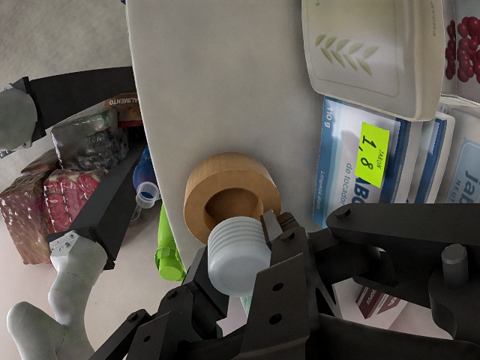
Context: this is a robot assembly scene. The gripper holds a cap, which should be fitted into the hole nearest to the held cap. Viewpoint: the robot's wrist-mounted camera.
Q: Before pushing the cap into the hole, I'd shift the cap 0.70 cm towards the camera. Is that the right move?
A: Not yet. Swing the cap's back end 6.6 deg away from the camera, pivoting on its leading end. Then make that move, and slide it straight in.
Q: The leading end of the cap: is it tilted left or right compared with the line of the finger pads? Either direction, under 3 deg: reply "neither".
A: neither
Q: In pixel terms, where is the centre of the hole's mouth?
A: (233, 214)
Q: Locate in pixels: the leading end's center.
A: (239, 243)
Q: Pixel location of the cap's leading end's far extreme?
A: (243, 266)
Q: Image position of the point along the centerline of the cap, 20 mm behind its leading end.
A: (244, 271)
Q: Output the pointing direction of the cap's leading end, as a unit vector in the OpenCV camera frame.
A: [-0.10, -0.36, 0.93]
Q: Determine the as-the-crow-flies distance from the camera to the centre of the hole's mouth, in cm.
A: 12.3 cm
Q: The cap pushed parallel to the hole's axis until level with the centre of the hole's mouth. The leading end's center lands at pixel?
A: (235, 225)
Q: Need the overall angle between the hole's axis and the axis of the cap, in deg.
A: 6.7 deg
